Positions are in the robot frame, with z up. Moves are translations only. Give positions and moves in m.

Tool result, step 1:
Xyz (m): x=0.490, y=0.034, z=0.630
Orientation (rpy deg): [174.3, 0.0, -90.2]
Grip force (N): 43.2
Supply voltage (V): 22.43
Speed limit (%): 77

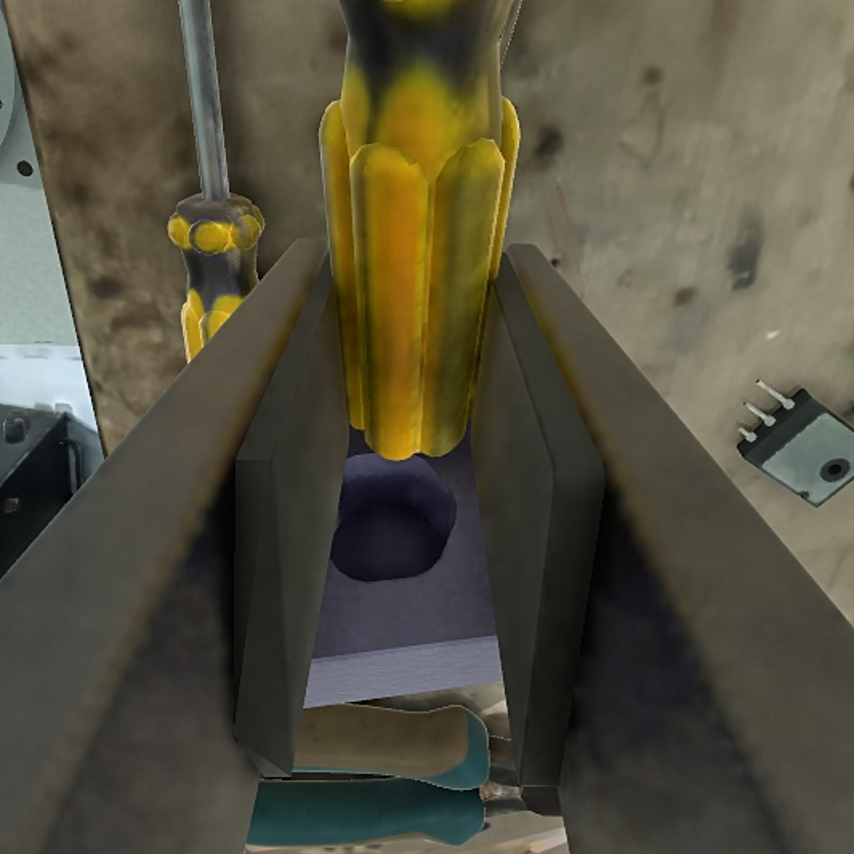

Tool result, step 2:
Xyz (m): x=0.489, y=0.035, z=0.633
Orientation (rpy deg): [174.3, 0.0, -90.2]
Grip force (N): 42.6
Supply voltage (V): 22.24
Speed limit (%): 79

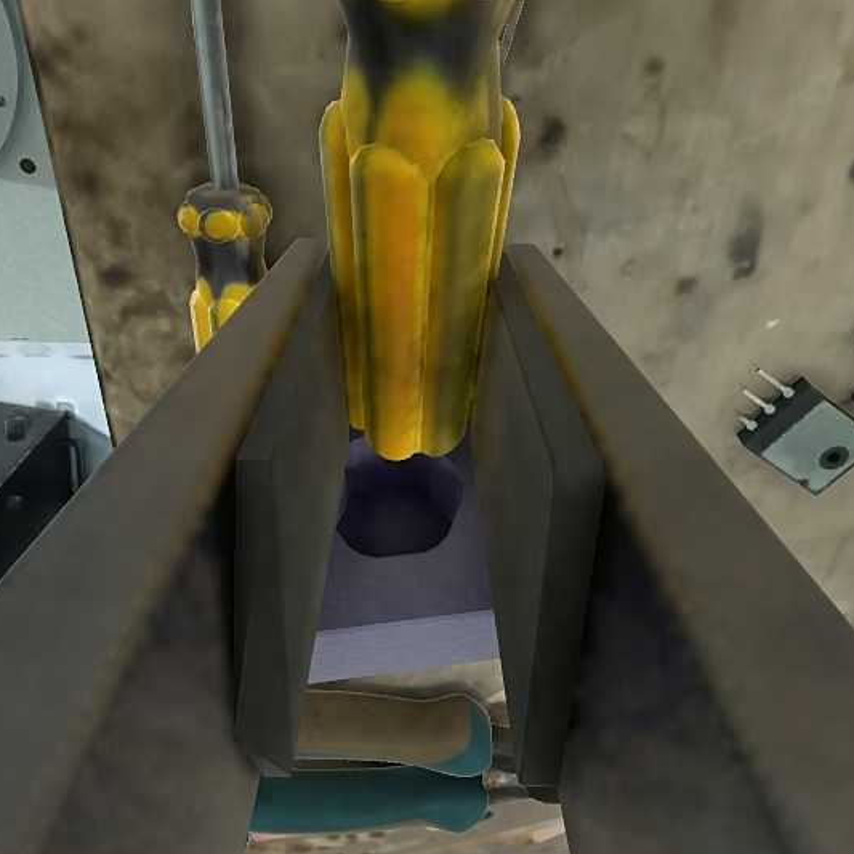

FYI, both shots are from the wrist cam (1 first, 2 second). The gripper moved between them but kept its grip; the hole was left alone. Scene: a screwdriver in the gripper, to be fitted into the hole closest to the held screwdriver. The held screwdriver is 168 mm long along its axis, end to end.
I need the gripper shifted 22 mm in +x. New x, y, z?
x=0.511, y=0.035, z=0.633
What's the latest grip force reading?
42.6 N
